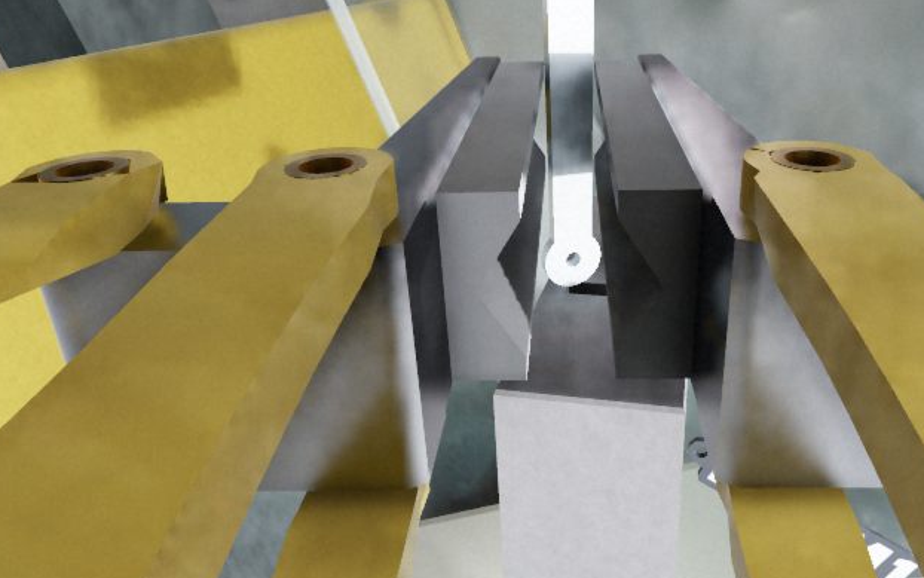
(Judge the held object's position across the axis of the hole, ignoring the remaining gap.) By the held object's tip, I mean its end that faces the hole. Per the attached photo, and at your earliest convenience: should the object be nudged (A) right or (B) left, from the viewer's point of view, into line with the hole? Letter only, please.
A

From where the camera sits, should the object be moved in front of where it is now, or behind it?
in front

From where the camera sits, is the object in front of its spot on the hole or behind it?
behind

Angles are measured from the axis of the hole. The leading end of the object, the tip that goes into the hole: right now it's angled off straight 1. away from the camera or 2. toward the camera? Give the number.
1

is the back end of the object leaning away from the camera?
no

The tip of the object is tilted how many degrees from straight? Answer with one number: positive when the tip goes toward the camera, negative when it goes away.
-4°

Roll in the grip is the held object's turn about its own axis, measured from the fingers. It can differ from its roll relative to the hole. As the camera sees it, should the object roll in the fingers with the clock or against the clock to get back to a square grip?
with the clock

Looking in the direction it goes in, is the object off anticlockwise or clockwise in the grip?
anticlockwise

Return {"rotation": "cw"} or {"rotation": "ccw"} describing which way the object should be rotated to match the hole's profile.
{"rotation": "cw"}

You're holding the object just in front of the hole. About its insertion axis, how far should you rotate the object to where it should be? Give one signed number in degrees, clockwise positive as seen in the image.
+33°

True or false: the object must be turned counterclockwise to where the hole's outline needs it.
False
